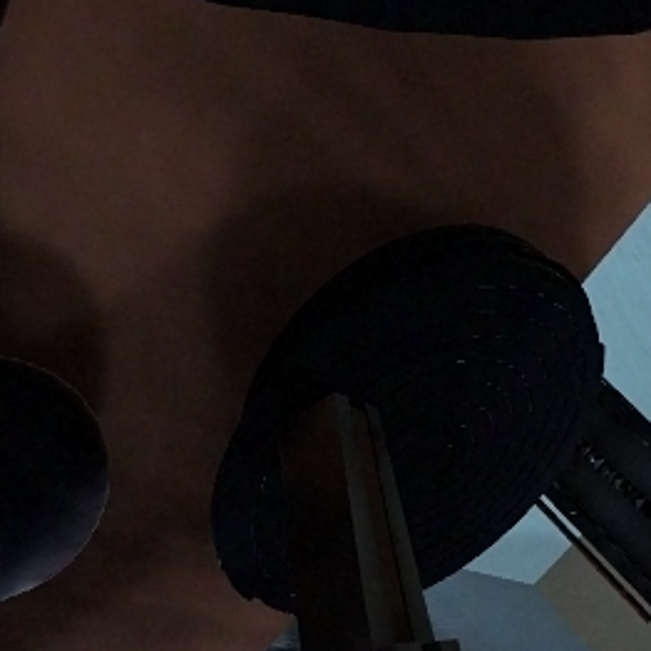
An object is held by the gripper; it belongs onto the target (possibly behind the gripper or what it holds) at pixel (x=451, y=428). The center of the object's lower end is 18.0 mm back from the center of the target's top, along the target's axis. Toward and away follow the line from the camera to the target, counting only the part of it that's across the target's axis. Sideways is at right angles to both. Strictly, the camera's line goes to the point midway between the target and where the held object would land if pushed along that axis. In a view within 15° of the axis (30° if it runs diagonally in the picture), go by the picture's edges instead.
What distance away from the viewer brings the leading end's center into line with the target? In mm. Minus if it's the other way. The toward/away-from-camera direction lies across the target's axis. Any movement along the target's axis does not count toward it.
22.5
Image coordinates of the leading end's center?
(427, 460)
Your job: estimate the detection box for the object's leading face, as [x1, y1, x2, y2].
[209, 254, 594, 608]
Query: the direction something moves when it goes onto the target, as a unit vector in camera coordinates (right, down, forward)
[-0.53, -0.59, 0.61]
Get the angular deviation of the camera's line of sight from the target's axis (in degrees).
55°
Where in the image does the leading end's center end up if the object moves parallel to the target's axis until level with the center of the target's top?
(392, 420)
